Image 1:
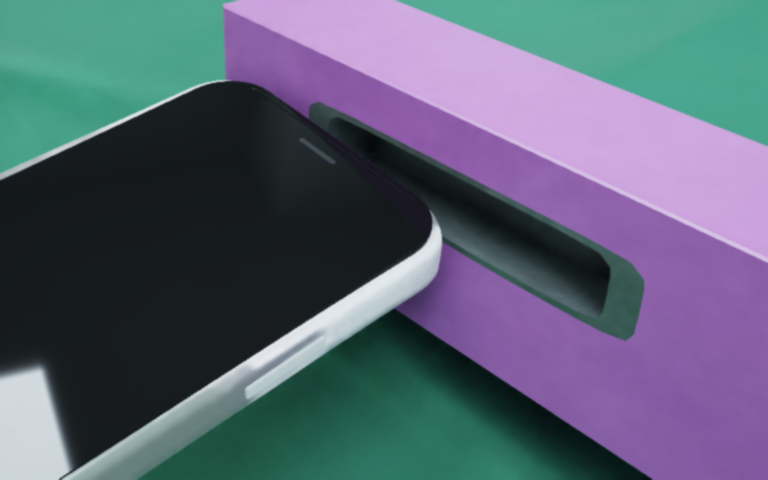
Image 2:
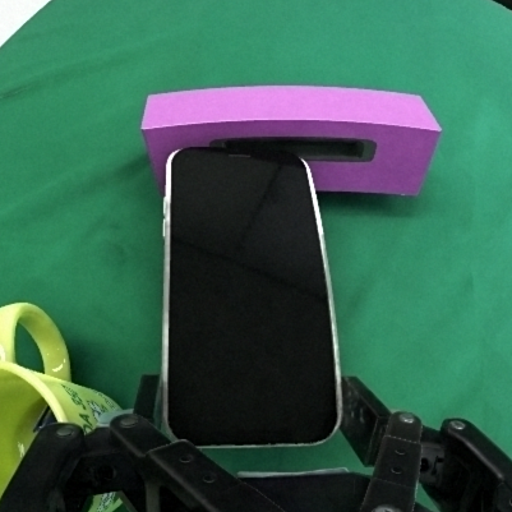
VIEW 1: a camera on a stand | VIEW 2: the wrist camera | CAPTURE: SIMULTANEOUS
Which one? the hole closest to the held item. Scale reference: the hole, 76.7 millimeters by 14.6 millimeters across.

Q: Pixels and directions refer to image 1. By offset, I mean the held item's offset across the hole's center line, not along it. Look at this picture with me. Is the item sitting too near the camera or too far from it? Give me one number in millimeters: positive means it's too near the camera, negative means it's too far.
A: -25.1 mm
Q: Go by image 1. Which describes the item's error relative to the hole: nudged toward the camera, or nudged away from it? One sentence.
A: It's nudged away from the camera.
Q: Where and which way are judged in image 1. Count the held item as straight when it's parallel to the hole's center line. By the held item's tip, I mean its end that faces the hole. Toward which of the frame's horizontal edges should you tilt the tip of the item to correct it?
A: Toward the bottom edge
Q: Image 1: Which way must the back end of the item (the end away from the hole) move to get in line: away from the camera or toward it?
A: Toward it
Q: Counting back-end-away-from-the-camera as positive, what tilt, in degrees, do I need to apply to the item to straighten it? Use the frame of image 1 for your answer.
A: -4 degrees
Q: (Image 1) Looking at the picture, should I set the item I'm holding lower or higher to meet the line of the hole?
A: lower
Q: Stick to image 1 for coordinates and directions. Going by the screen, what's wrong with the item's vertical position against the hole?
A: It's high
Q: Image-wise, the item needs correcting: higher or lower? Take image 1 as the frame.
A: Lower
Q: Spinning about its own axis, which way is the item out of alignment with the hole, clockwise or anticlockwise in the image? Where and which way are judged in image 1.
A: It's out clockwise.
